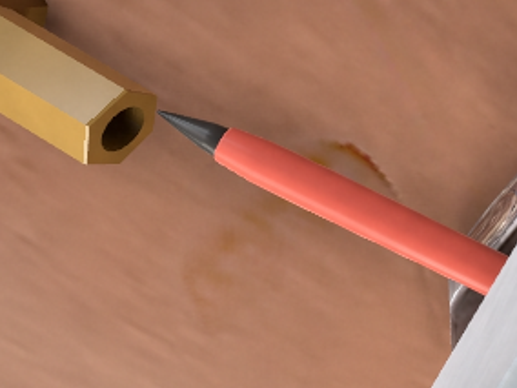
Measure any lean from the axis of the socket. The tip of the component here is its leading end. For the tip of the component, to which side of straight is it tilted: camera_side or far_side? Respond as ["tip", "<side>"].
["tip", "camera_side"]
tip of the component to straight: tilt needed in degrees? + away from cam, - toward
+11°
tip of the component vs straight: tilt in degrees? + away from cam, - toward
-11°
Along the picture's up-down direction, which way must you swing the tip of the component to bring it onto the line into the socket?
Upward
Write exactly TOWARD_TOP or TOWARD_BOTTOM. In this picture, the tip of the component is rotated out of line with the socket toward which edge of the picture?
TOWARD_BOTTOM
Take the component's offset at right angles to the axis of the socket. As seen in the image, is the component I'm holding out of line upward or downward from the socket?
upward
